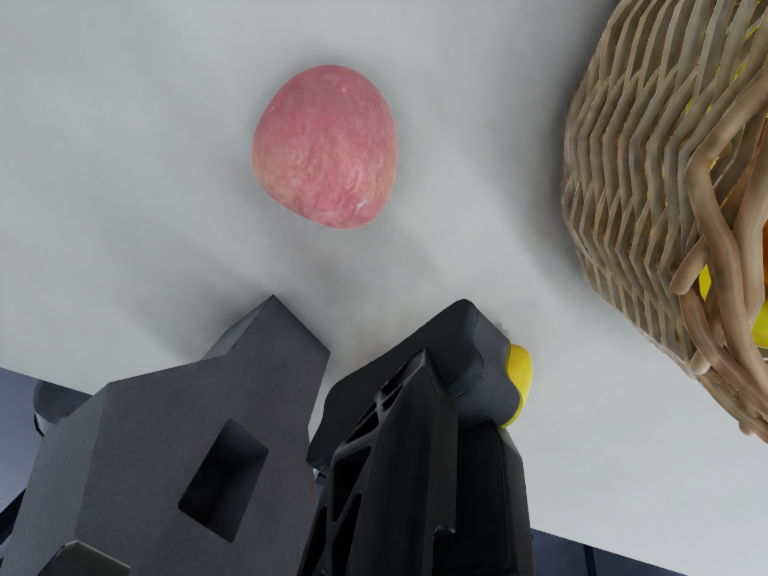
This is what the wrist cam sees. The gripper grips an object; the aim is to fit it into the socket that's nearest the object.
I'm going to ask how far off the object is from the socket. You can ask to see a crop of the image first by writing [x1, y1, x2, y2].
[60, 116, 520, 576]
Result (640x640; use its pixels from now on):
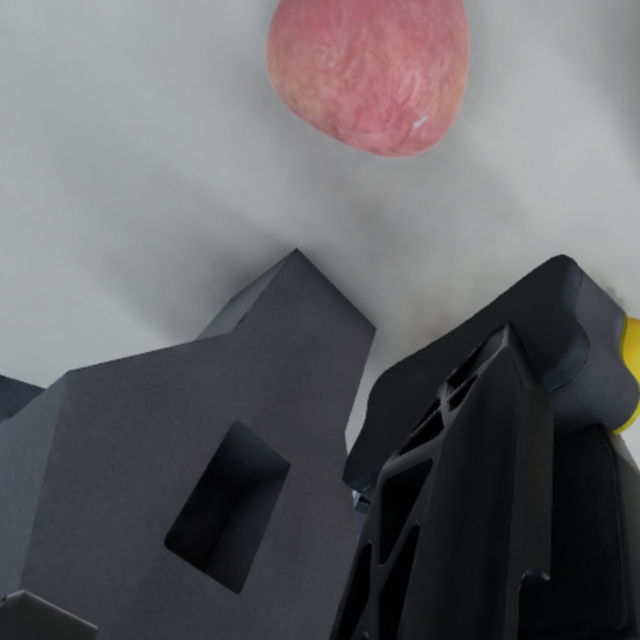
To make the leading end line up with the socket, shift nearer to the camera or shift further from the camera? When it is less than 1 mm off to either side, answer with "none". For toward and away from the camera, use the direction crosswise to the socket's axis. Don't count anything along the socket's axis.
nearer
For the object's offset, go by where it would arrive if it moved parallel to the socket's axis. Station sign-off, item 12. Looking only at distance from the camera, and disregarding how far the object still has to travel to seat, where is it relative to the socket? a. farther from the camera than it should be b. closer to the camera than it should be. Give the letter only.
a
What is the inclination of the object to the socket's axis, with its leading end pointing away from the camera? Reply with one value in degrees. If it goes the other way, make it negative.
+11
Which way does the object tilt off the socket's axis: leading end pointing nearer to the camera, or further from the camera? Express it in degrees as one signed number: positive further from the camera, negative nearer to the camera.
+11
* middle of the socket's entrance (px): (236, 497)
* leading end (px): (383, 447)
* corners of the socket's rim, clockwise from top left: (235, 417), (292, 464), (238, 597), (161, 544)
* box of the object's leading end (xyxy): [335, 383, 422, 522]
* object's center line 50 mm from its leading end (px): (528, 364)
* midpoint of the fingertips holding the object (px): (541, 348)
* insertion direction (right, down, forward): [-0.78, 0.54, 0.31]
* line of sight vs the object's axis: 44°
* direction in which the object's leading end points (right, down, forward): [-0.69, 0.55, 0.47]
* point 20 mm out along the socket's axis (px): (290, 465)
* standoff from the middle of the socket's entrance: 33.1 mm
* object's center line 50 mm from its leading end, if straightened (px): (544, 358)
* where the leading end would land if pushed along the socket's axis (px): (296, 496)
